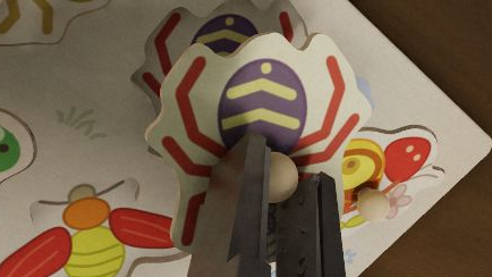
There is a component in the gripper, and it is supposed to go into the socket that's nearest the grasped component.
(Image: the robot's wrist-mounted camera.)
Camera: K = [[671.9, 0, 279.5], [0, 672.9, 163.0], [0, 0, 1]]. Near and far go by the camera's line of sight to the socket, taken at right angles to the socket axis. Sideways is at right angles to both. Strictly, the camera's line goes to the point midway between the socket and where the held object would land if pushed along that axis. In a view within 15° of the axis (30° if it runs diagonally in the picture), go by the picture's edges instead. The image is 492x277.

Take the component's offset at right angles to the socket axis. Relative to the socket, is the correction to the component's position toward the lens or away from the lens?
Away from the lens

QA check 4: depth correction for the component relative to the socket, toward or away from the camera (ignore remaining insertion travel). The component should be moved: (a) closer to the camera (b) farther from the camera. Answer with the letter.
b

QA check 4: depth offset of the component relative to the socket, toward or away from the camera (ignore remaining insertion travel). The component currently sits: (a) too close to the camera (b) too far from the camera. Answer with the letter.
a

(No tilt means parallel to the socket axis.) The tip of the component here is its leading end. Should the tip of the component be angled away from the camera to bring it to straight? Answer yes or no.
no

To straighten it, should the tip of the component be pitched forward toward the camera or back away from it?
The tip should be pitched forward toward the camera.
